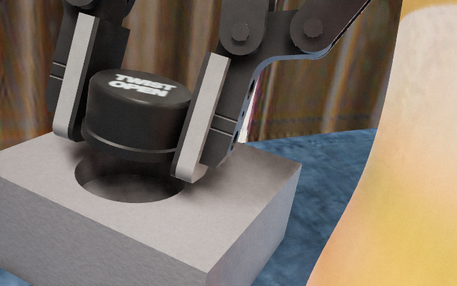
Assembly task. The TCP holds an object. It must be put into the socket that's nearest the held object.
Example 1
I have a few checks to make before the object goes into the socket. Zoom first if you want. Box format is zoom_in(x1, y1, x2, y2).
zoom_in(0, 20, 220, 240)
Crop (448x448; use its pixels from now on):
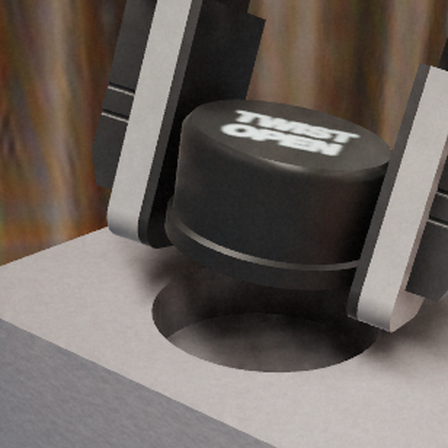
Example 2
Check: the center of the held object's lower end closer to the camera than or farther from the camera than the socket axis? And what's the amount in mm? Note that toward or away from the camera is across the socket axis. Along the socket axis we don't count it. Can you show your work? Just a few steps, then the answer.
Lower end at (277, 239), socket at (270, 311)
Gap along the axis ≈ 12.6 mm
Pushed straight in, it lands at (271, 312)
Its miss has a component of 0.6 px closer to the camera
Scale that way ≈ 3.08 px/mm
Offset = 0.6 / 3.08 = 0.2 mm
So: closer, 0.2 mm
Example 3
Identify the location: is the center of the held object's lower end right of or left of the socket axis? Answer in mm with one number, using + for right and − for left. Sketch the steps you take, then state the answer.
Lower end at (277, 239), socket at (270, 311)
Gap along the axis ≈ 12.6 mm
Pushed straight in, it lands at (271, 312)
Its miss has a component of 1.2 px right
Scale that way ≈ 6.48 px/mm
Offset = 1.2 / 6.48 = 0.2 mm
So: 0.2
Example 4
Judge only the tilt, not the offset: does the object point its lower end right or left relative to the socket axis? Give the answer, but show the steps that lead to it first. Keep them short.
Lower end at (277, 239)
10 mm back along its center line: (288, 178)
If it were straight, that would be at (282, 177)
The difference has a component of 6.2 px right
At about 6.9 px/mm, that's 6.2 / 6.9 = 0.9 mm
Its tail end leans asin(0.9 / 10) = 5° that way, so its lower end points left
So: left
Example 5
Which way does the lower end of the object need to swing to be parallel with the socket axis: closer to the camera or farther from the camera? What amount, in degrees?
farther, 1 degree
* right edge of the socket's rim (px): (382, 318)
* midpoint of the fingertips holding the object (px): (280, 235)
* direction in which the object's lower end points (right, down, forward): [-0.24, 0.90, 0.37]
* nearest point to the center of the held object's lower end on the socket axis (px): (276, 238)
